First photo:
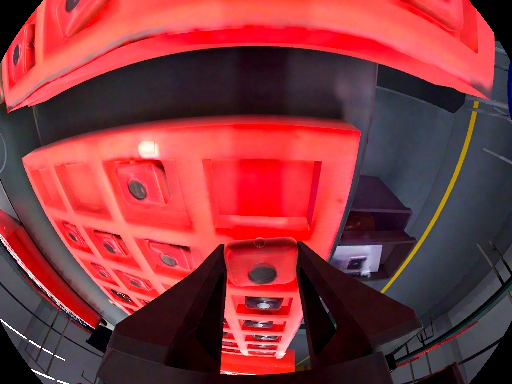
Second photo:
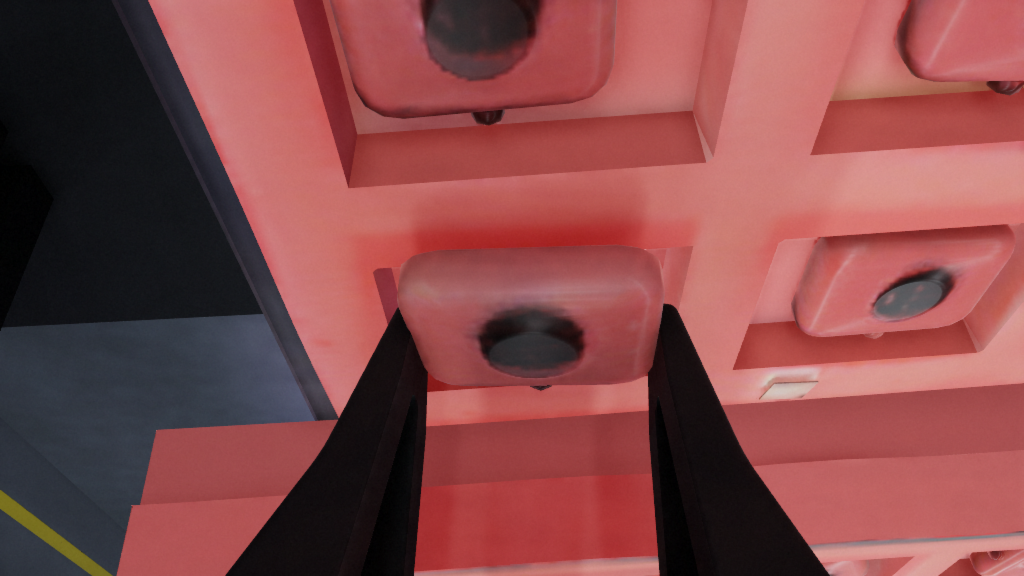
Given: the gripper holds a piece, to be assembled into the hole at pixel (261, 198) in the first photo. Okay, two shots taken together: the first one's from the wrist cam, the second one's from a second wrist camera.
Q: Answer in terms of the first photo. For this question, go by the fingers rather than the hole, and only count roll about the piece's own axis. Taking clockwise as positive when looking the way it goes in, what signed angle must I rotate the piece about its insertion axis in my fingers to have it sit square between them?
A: 3°
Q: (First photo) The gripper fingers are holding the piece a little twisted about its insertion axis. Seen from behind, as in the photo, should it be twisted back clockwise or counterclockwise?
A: Clockwise
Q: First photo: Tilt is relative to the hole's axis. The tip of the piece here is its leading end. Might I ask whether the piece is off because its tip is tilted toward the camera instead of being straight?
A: No
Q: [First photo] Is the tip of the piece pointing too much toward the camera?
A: No
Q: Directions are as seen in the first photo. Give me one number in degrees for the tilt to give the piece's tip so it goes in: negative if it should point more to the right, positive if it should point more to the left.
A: -5°
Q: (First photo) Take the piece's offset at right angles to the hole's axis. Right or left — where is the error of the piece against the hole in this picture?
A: Right
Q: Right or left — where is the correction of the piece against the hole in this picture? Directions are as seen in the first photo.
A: Left
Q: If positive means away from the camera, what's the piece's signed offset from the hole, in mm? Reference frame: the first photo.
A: +32.1 mm
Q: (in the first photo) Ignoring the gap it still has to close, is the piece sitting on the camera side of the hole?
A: No
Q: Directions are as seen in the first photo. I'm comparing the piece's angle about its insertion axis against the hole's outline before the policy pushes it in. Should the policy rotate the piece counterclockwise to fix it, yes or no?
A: No.
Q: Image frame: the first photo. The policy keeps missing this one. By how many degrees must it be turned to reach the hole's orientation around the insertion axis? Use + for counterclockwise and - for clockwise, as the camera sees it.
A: -4°
